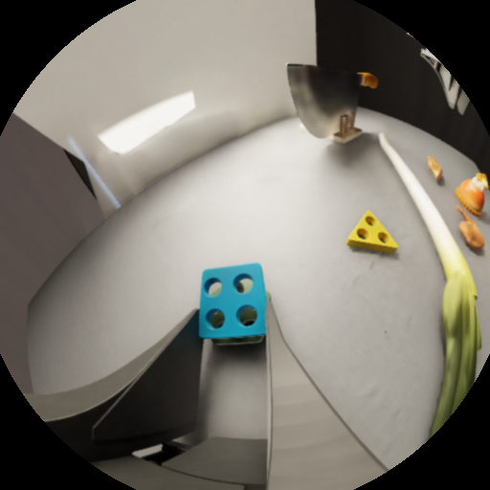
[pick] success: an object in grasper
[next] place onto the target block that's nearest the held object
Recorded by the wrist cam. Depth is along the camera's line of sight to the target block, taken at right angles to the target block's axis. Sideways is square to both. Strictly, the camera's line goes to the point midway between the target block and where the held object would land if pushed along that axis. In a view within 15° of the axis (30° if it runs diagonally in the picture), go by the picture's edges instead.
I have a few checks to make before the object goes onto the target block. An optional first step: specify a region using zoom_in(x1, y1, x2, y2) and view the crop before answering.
zoom_in(160, 240, 290, 370)
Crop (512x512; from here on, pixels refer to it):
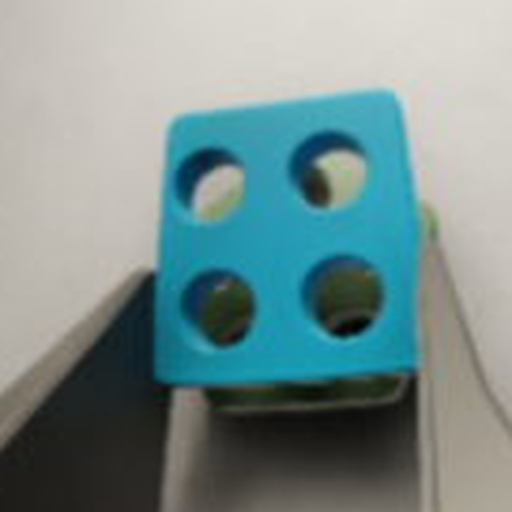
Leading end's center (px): (293, 246)
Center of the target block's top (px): (296, 276)
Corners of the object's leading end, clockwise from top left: (171, 135), (409, 100), (441, 370), (173, 388)
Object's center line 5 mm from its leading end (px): (284, 239)
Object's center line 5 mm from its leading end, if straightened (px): (286, 235)
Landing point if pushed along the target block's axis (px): (306, 266)
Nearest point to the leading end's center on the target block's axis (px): (282, 256)
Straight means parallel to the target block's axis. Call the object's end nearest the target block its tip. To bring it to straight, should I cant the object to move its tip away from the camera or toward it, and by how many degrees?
Tip toward the camera, 5°
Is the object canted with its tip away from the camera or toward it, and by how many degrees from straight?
Tip away from the camera, 5°
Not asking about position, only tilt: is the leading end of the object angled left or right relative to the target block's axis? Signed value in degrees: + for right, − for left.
7
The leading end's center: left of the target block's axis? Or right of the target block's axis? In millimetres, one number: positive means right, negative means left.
2.3
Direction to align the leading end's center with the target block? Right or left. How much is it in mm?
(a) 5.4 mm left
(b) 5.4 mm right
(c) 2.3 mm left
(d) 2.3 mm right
c
